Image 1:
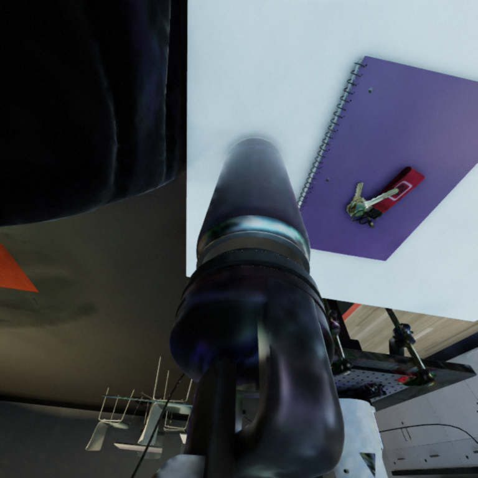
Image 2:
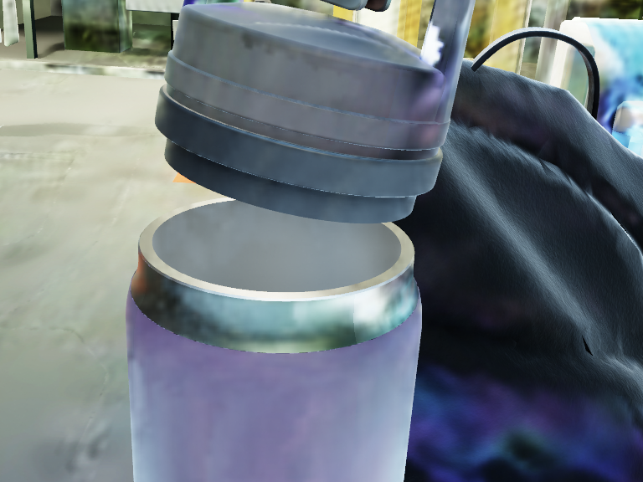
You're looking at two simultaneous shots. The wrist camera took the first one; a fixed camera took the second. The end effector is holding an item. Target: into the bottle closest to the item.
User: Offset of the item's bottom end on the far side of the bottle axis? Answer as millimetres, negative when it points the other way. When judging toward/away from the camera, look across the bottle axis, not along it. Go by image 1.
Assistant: -3

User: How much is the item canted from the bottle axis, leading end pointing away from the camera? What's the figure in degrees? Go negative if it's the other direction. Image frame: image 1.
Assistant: 10

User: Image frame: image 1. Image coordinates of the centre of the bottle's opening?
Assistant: (251, 275)

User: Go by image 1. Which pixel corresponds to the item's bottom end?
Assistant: (250, 295)

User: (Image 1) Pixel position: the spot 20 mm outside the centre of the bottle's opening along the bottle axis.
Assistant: (251, 301)

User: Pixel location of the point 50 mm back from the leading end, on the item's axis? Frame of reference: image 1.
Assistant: (248, 389)

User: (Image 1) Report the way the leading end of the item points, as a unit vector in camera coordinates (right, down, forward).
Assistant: [0.07, -0.49, 0.87]

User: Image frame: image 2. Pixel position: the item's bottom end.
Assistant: (290, 176)

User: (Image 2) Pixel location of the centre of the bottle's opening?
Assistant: (278, 238)

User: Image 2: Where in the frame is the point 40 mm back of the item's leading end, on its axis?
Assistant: (323, 30)

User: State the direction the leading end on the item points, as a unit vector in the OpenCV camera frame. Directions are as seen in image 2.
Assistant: [-0.23, 0.92, 0.32]

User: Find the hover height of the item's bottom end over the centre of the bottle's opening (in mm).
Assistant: 18 mm

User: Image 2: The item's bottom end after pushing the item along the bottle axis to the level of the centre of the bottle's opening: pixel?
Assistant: (288, 237)

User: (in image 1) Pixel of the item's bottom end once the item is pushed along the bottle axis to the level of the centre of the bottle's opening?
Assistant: (251, 273)

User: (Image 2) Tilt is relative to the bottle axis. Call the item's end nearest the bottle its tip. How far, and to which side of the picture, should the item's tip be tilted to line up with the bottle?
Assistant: 10° to the right

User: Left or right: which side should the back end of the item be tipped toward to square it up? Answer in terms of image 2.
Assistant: Left
